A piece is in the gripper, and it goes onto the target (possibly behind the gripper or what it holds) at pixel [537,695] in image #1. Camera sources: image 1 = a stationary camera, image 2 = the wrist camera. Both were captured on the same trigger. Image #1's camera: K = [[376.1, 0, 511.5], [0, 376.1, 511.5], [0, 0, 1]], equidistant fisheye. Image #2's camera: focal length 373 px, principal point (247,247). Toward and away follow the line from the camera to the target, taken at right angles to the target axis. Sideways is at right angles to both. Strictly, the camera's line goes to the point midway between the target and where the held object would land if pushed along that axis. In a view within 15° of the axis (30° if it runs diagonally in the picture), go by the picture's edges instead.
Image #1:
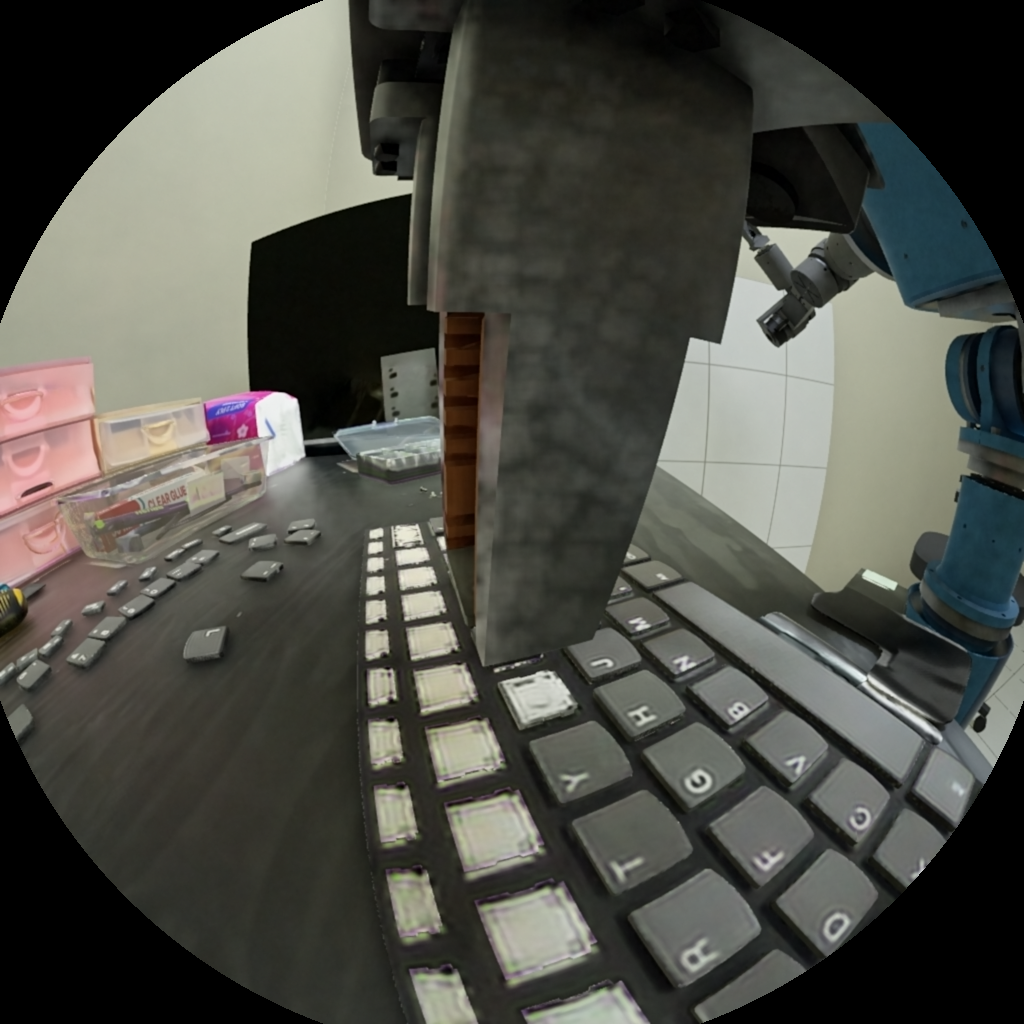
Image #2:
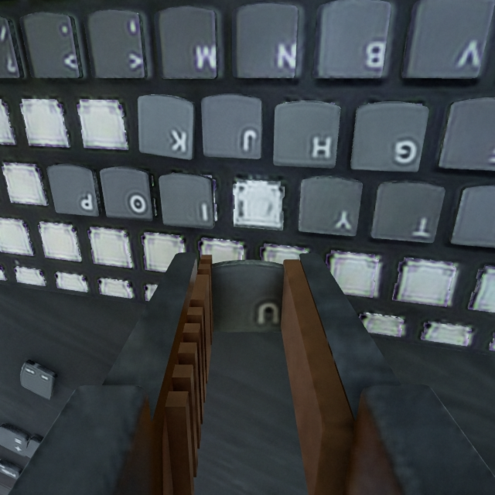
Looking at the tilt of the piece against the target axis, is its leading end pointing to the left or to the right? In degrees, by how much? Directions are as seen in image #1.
Left, 4°

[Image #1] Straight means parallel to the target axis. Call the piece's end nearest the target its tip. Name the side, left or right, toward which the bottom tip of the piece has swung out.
left

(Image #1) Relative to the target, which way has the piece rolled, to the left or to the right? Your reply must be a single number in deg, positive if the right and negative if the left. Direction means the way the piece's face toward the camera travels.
-1

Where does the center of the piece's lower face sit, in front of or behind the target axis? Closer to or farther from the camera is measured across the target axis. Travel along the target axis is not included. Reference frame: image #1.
In front

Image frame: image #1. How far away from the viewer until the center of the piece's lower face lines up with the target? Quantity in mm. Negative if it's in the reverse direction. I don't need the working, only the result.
8

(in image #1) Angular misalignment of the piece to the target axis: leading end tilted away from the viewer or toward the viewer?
Away

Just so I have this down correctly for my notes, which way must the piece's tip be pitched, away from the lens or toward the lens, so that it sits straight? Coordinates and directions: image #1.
Toward
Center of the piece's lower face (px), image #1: (504,580)
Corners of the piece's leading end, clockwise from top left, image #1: (445,556), (534,543), (571,605), (466,627)
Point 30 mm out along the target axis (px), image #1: (538,573)
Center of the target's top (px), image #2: (258,205)
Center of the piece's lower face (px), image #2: (247,294)
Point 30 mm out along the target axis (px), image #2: (225,249)
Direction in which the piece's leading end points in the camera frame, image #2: [-0.02, -0.41, 0.91]
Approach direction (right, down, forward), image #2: [0.24, -0.39, 0.89]
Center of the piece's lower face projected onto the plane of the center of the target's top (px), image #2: (276,234)
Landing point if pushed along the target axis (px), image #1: (510,722)

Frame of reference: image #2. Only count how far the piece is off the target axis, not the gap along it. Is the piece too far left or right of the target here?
right
